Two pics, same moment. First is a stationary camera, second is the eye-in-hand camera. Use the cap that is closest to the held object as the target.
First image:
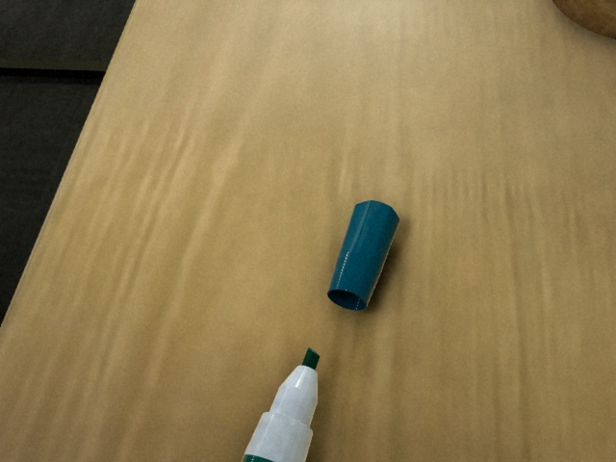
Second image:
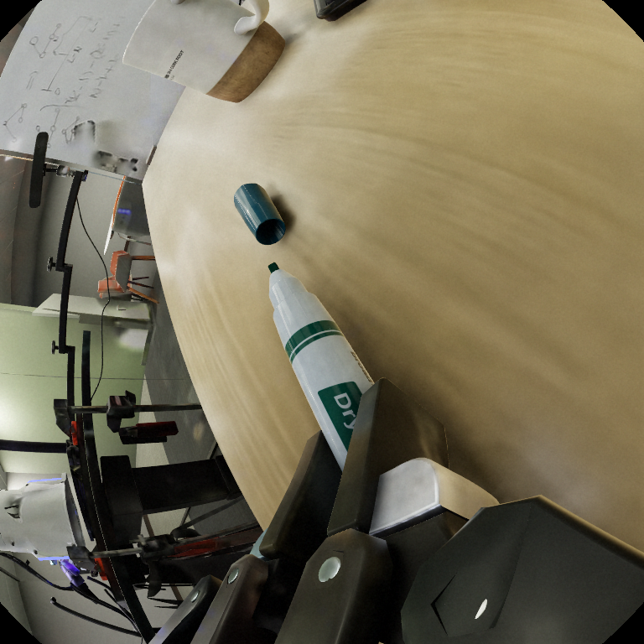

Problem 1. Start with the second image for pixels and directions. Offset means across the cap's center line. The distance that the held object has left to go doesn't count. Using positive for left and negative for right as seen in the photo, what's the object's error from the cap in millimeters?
+6.0 mm
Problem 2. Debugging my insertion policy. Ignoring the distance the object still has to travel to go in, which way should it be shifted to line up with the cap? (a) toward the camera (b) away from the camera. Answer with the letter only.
b
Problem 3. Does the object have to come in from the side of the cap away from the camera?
No
